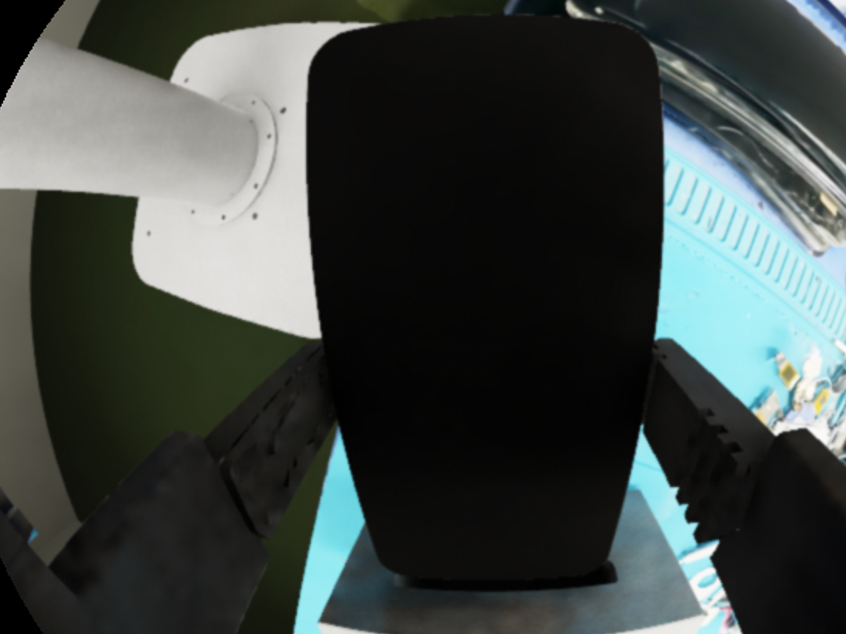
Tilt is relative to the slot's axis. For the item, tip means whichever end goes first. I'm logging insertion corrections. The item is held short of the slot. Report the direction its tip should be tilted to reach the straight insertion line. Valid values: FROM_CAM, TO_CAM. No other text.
TO_CAM

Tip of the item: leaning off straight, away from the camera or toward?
Away

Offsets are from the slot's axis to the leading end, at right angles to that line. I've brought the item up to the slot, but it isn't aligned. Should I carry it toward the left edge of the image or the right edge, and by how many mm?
The right edge, 3.5 mm

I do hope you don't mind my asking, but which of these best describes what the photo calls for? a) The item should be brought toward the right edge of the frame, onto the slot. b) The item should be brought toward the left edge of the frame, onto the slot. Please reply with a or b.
a

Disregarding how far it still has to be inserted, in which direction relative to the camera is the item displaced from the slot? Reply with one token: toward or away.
toward

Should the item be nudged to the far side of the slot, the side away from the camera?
Yes
